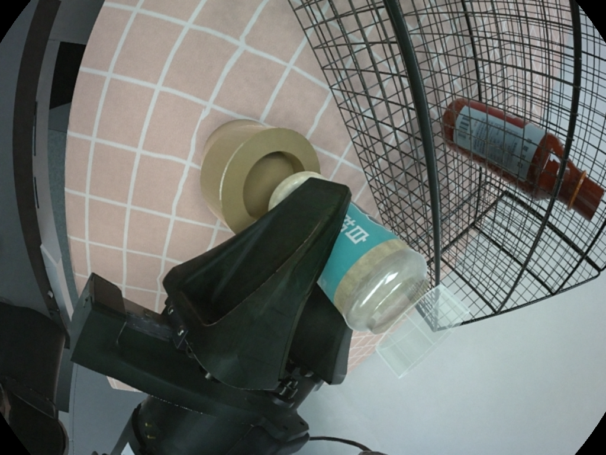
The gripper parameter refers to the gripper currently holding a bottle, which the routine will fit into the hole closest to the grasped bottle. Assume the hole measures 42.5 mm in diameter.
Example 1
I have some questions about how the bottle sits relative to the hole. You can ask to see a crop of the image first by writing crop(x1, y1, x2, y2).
crop(130, 20, 480, 370)
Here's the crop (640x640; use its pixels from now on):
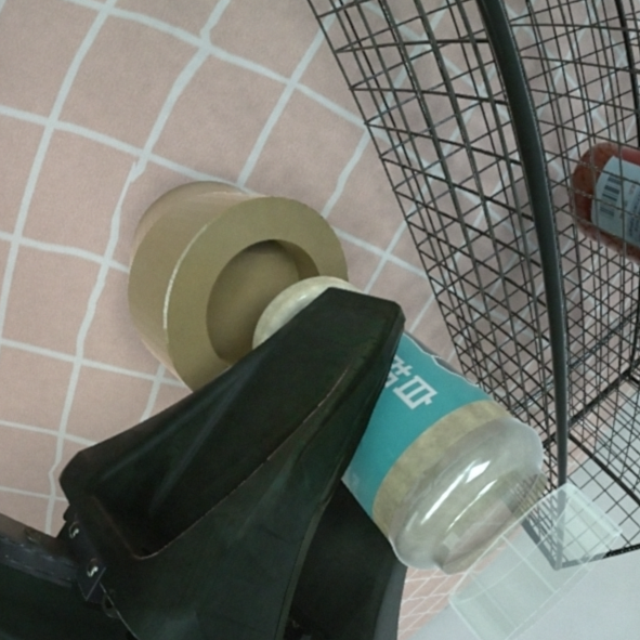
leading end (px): (308, 332)
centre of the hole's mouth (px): (268, 308)
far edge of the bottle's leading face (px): (348, 352)
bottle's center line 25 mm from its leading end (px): (353, 377)
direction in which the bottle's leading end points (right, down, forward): [-0.47, -0.54, 0.70]

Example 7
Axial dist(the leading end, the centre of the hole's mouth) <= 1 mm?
no
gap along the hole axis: 11 mm
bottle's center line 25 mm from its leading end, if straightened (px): (368, 361)
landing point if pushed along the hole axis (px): (287, 322)

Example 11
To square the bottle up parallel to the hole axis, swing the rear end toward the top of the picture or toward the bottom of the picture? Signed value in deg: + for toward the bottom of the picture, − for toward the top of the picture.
-12

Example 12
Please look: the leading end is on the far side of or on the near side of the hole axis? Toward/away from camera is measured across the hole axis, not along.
far side

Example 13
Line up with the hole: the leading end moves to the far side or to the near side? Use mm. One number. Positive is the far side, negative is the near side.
-9

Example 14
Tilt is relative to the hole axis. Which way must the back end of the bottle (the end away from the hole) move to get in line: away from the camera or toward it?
Away from the camera

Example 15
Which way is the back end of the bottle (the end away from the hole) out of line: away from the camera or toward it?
Toward it
